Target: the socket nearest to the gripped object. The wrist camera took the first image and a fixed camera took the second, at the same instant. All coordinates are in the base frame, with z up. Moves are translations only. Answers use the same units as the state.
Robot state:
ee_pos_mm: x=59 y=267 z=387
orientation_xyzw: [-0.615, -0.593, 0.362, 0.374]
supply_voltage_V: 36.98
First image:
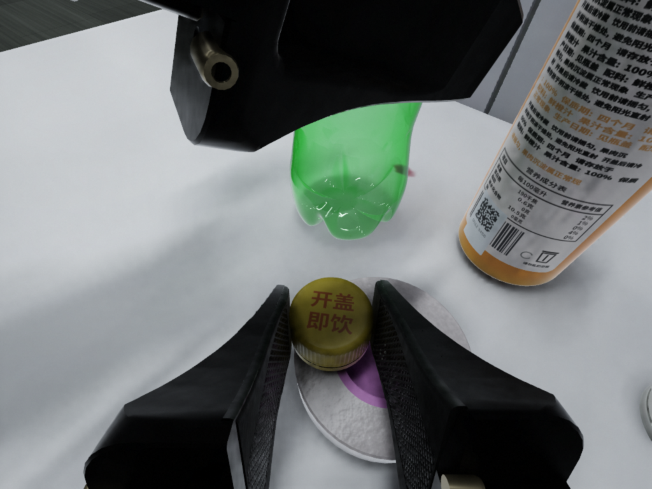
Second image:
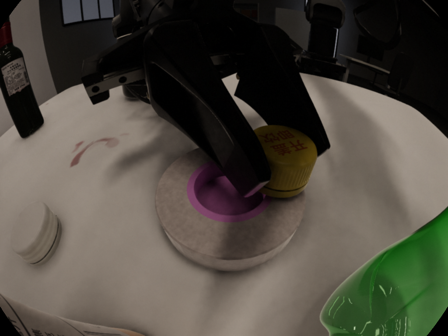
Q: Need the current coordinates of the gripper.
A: x=59 y=267 z=387
